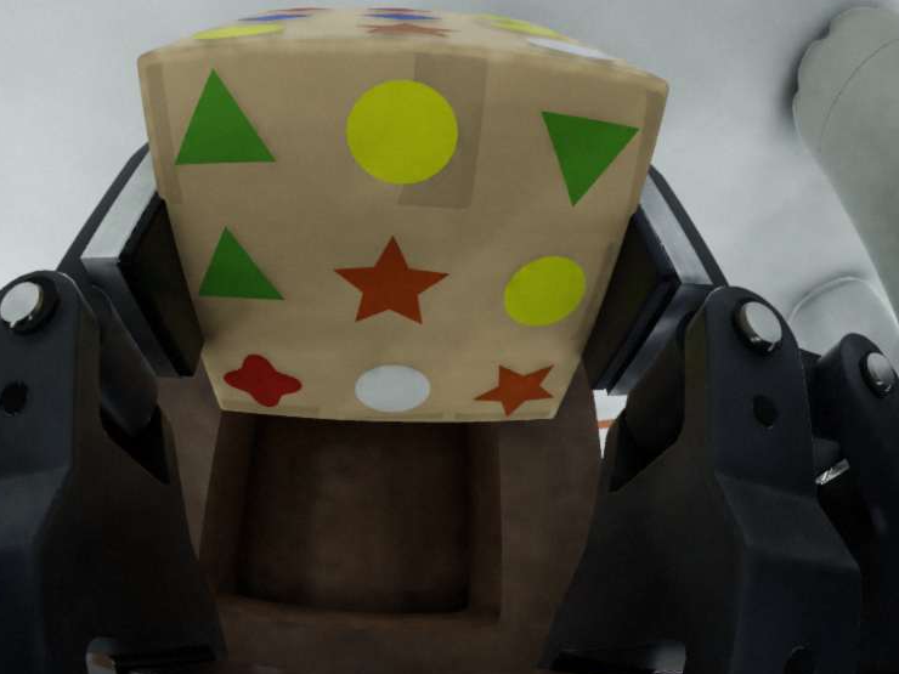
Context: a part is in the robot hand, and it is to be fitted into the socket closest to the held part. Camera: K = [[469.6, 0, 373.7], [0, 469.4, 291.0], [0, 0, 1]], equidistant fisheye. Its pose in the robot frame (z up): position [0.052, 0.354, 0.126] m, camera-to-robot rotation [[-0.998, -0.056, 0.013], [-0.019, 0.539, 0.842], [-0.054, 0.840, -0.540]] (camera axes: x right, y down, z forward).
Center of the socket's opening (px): (353, 483)
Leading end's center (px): (387, 316)
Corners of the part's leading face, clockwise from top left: (277, 241), (496, 249), (551, 425), (220, 416)
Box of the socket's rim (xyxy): [193, 344, 501, 627]
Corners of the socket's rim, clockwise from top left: (232, 344), (493, 357), (501, 627), (193, 607)
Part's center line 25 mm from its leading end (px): (394, 200)
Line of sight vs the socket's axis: 9 degrees
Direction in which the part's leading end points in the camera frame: [-0.03, 0.79, 0.61]
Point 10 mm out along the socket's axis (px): (352, 475)
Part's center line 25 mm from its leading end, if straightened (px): (394, 233)
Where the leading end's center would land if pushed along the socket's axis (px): (384, 350)
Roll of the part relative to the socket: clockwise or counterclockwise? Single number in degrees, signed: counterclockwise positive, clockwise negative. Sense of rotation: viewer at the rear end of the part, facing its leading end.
+1
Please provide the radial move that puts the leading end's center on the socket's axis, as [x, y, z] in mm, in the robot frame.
[4.8, 0.0, 30.2]
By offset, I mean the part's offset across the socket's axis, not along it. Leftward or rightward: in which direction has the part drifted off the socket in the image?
Rightward
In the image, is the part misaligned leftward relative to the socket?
No
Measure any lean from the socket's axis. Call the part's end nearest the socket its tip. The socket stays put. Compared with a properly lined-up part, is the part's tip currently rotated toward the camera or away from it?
The tip is rotated 20° toward the camera.
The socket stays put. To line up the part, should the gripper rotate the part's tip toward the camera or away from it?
Rotate the tip 20° away from the camera.
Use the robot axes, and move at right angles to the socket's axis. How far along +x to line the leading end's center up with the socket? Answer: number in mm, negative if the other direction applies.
+5
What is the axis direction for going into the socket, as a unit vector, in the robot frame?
[0.00, 1.00, 0.00]
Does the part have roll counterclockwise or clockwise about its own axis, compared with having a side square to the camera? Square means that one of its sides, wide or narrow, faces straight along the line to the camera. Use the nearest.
Counterclockwise
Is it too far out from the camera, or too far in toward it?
Too far out from the camera, 30 mm.
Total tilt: 20 degrees
